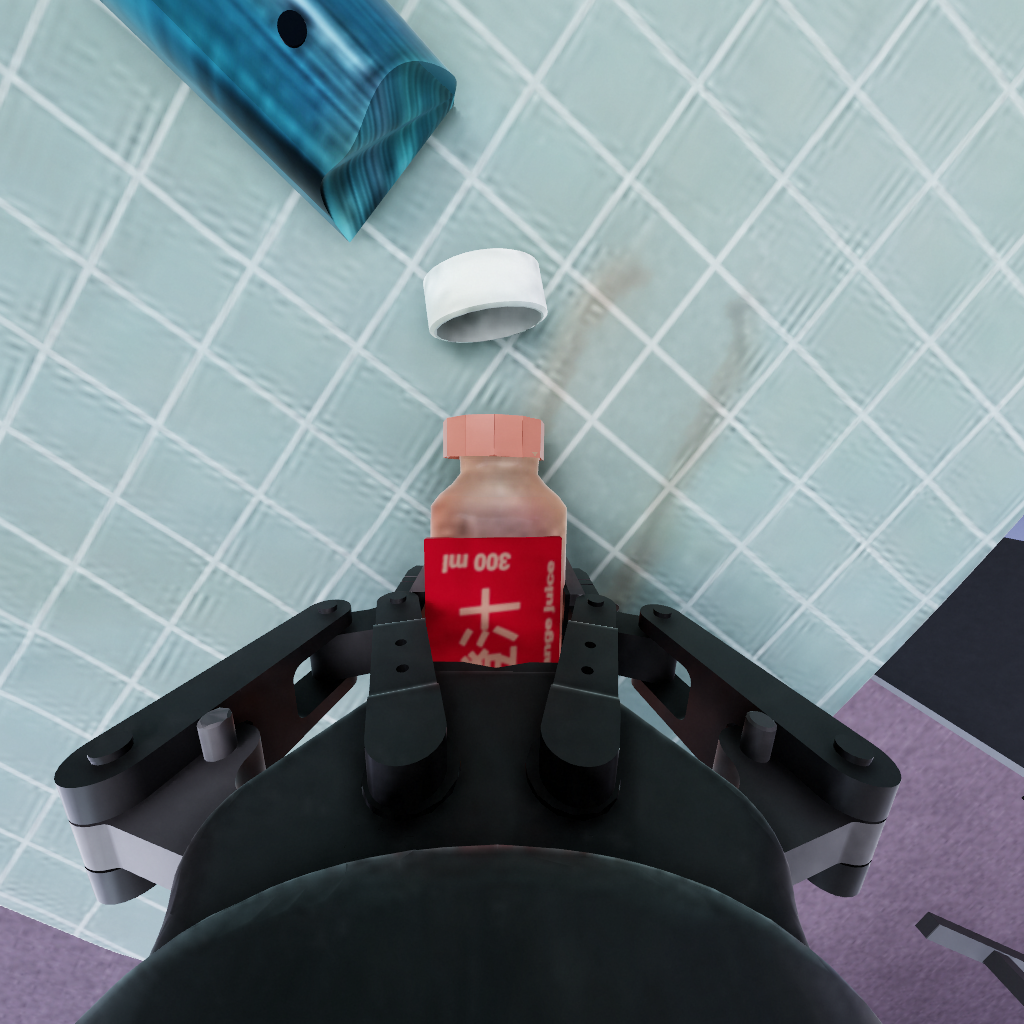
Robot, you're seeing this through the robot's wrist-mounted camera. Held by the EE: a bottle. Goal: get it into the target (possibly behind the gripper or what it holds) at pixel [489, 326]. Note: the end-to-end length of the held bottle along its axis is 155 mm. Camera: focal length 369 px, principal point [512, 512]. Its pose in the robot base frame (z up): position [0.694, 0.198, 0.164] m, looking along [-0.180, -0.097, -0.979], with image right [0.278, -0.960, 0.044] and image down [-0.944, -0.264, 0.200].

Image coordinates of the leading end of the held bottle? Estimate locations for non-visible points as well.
[494, 422]
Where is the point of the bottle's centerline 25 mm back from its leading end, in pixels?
[493, 492]
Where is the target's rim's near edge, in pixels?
[487, 308]
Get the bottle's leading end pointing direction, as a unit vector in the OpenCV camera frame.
[0.02, -1.00, -0.09]
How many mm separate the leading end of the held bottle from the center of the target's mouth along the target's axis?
33.4 mm
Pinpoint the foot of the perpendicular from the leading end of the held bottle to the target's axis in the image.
[504, 421]
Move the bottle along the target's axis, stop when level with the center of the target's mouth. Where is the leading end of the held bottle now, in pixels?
[477, 323]
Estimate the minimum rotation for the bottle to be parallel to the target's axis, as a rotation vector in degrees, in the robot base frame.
[3, -6, 11]
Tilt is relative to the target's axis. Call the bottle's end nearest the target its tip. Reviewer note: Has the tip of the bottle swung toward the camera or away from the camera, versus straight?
The tip has swung 7° away from the camera.
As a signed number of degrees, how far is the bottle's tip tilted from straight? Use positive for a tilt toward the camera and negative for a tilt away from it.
-7°
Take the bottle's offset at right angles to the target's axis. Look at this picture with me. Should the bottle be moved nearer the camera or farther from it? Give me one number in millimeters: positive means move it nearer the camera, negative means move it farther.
-5.2 mm
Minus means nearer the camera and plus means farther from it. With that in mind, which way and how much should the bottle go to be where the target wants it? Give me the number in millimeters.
+5.2 mm
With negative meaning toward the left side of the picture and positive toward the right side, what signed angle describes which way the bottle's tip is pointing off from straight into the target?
+10°
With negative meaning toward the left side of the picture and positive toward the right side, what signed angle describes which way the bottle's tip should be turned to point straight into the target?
-10°
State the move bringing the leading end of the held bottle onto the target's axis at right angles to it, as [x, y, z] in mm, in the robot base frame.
[1.7, -3.7, -5.1]
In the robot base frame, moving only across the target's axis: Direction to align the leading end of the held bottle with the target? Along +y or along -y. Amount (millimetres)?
3.7 mm -y
